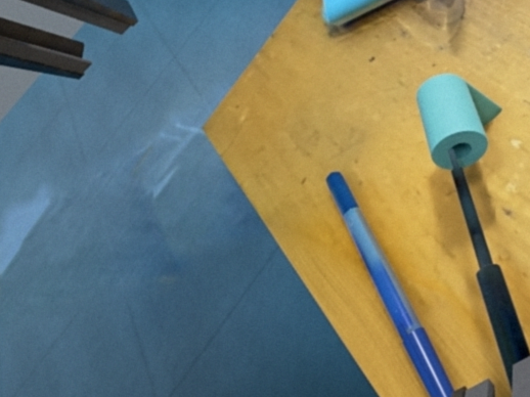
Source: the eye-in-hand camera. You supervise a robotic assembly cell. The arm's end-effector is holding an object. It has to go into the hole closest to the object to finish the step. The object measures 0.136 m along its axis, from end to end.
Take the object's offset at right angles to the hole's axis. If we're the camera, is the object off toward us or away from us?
toward us
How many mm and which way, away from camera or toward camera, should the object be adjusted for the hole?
4 mm away from the camera.
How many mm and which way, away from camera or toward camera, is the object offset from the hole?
4 mm toward the camera.
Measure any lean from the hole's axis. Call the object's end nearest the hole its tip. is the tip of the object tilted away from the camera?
no
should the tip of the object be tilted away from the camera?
yes
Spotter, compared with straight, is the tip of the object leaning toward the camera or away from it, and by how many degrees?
Toward the camera, 5°
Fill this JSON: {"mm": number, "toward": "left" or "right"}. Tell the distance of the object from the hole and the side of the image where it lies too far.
{"mm": 3, "toward": "left"}
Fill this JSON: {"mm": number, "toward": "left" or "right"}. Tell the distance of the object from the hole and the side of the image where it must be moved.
{"mm": 3, "toward": "right"}
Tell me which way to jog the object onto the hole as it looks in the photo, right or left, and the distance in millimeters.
Right, 3 millimeters
